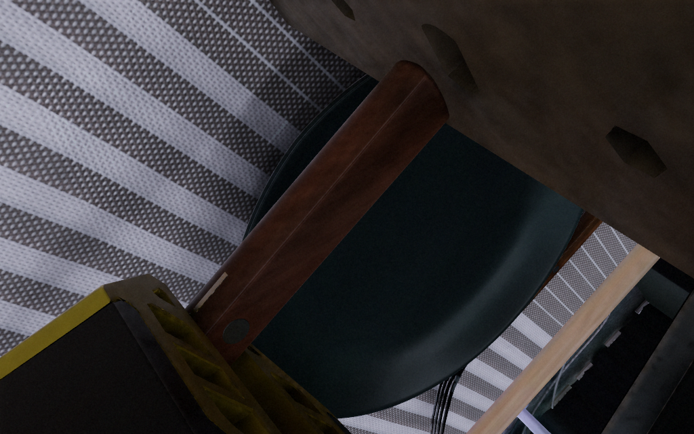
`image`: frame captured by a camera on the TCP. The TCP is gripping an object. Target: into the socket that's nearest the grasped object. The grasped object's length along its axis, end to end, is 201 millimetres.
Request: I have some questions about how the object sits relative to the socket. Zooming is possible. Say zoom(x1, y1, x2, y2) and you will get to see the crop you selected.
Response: zoom(180, 0, 560, 380)
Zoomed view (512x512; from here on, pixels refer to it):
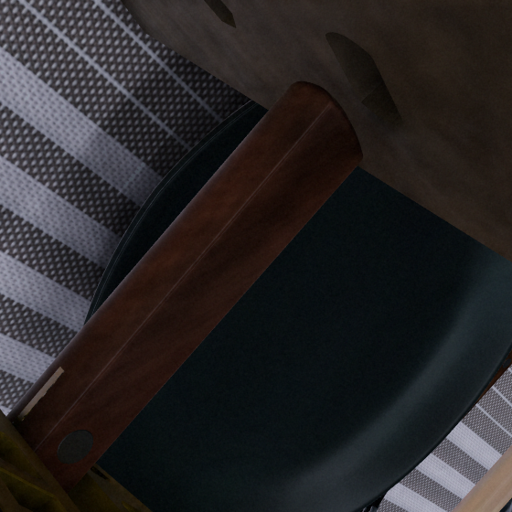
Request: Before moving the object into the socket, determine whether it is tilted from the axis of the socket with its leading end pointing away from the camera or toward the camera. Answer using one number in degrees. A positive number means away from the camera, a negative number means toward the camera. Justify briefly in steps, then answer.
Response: If it were straight, the object would be seen about 74° from end-on
It's seen about 69° from end-on
Its tail end leans 74 - 69 = 5° toward the camera, so its leading end points away from the camera
Final answer: 5
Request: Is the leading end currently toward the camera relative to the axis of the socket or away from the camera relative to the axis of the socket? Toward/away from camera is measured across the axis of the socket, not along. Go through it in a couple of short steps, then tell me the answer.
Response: Leading end at [337, 111], socket at [365, 80]
Gap along the axis ≈ 3.7 mm
Pushed straight in, it lands at [354, 93]
Its miss has a component of 17.0 px away from the camera
Scale that way ≈ 2.15 px/mm
Offset = 17.0 / 2.15 = 7.9 mm
Final answer: away
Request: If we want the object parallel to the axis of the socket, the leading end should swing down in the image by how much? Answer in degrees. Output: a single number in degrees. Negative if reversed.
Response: 4
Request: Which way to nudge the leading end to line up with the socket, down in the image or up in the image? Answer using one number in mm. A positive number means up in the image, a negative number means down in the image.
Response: 0.3
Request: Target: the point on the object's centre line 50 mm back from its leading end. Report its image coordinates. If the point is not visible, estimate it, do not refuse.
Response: [120, 362]
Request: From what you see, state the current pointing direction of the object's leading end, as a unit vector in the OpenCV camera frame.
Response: [0.64, -0.76, 0.11]
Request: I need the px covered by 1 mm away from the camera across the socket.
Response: 2.3
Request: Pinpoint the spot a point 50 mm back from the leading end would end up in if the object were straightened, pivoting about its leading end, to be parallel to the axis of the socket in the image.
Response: [102, 341]
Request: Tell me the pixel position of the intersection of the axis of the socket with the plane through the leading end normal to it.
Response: [346, 98]
